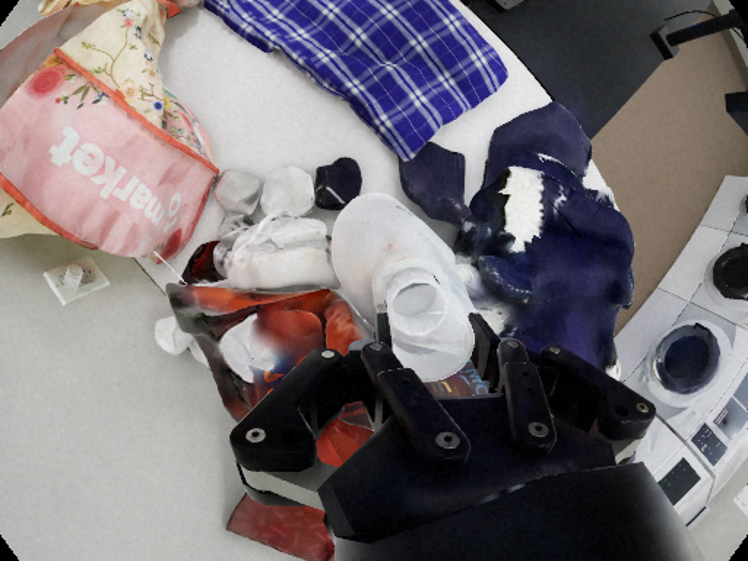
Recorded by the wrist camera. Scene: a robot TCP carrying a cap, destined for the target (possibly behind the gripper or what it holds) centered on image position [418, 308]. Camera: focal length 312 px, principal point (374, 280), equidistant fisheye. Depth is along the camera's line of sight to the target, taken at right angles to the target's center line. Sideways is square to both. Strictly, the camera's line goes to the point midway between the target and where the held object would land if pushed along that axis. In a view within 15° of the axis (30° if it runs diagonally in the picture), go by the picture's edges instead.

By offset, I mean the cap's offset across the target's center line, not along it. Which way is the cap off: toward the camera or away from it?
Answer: Toward the camera, 4 mm.

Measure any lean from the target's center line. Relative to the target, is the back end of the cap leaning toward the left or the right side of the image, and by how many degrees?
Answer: Toward the left side, 4 degrees

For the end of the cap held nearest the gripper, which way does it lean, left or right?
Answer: left

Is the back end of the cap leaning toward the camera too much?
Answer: No
